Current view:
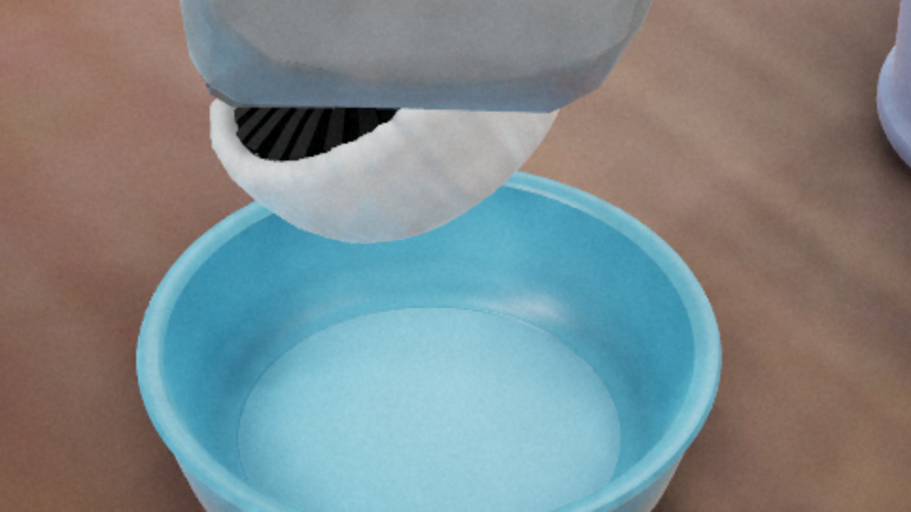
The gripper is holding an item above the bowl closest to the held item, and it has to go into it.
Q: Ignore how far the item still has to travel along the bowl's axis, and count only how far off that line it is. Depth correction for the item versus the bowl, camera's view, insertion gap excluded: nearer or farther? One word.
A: nearer
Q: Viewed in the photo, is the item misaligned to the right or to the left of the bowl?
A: Right
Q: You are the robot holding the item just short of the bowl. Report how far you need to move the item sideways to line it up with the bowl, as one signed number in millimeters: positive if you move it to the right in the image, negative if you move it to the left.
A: -3 mm
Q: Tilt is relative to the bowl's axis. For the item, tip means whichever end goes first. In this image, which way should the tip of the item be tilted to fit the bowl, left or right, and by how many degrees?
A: Left, 34 degrees
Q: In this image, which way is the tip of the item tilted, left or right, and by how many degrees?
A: Right, 34 degrees
